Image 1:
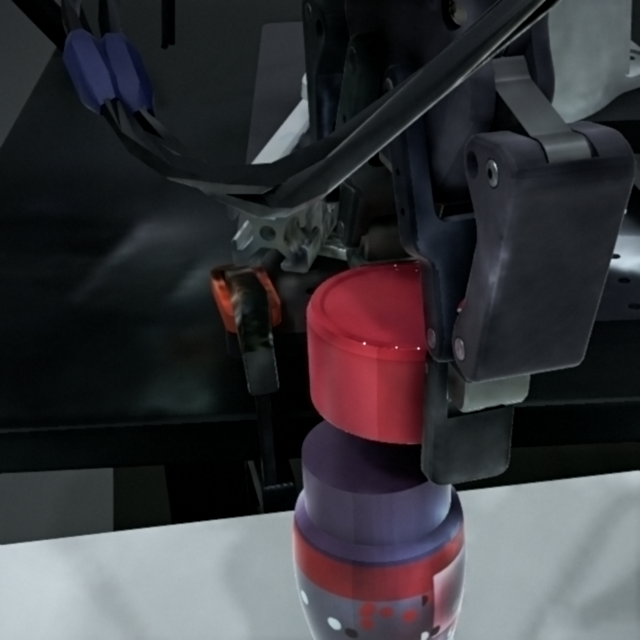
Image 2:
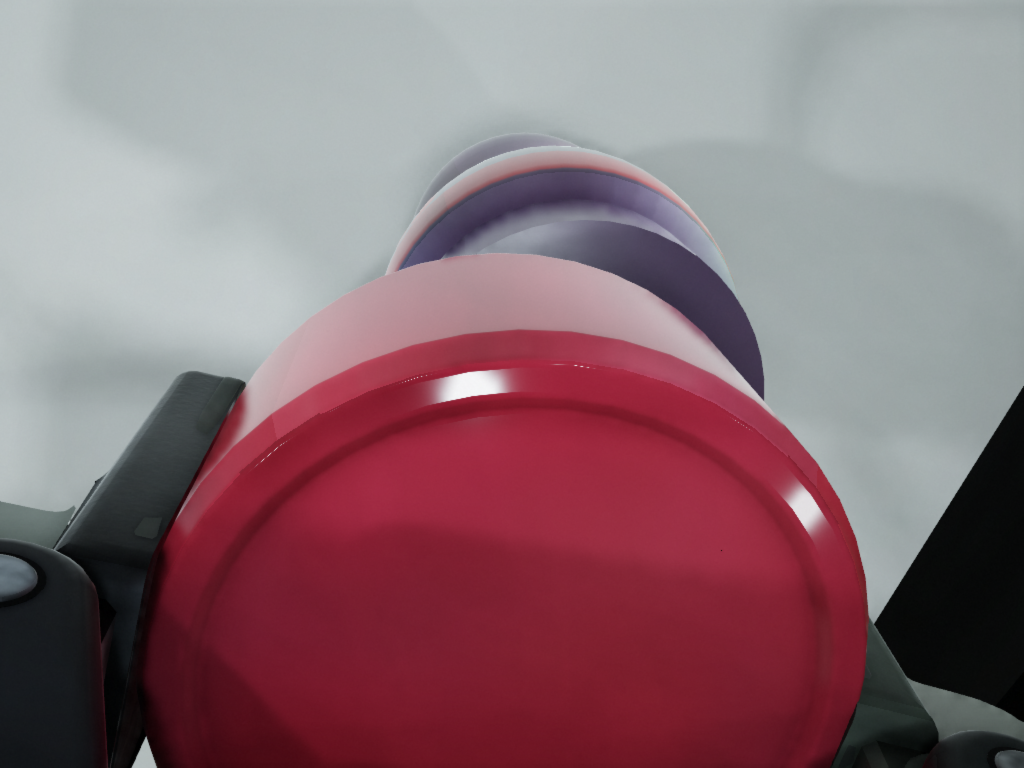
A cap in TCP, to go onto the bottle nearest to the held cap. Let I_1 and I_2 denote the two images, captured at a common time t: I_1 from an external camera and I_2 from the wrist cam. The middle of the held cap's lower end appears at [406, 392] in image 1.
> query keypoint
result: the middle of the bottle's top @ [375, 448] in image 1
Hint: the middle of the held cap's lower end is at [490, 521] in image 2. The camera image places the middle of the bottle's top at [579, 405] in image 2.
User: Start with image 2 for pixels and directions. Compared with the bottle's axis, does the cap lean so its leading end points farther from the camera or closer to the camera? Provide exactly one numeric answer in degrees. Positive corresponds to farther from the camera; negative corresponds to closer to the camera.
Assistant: -2.8
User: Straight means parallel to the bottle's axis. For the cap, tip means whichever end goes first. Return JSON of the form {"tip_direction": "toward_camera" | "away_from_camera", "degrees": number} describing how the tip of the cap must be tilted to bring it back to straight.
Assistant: {"tip_direction": "away_from_camera", "degrees": 2.8}
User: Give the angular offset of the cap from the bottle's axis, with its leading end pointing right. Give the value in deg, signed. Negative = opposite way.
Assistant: -1.4
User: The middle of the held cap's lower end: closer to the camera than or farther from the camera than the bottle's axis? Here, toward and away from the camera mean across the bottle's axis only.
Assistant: Farther
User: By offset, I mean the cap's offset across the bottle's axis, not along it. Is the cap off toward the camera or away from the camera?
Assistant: away from the camera
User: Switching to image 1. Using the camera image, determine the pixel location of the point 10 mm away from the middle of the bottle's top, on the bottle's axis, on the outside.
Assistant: [374, 419]
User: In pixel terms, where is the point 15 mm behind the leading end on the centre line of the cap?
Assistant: [406, 343]
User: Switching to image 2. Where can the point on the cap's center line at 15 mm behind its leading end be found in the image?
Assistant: [500, 605]
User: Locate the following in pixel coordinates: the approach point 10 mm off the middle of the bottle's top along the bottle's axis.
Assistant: [588, 435]
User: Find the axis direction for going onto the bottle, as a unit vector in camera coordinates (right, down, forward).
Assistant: [-0.04, -0.28, 0.96]
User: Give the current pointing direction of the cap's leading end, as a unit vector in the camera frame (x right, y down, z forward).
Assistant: [-0.07, -0.33, 0.94]
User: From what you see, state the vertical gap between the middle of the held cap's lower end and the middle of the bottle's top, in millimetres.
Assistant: 23.1
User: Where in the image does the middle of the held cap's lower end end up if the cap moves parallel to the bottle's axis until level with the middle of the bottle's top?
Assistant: [487, 438]
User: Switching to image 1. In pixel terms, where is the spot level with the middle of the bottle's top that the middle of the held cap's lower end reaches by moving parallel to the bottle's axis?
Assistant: [407, 461]
